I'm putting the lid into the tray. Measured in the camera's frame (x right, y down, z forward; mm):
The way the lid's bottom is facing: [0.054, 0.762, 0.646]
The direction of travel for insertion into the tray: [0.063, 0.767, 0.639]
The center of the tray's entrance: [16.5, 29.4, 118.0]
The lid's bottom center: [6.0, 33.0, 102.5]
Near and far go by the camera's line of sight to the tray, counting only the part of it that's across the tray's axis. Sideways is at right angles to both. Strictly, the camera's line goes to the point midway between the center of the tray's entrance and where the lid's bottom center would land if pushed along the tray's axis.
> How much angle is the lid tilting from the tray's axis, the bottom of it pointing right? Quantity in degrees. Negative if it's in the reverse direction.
-1
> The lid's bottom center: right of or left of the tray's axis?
Left
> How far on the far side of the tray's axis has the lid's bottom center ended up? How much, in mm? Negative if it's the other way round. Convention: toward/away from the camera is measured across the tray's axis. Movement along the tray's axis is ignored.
-14.9
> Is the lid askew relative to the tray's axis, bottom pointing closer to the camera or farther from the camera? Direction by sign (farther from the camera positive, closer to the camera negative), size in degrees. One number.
0
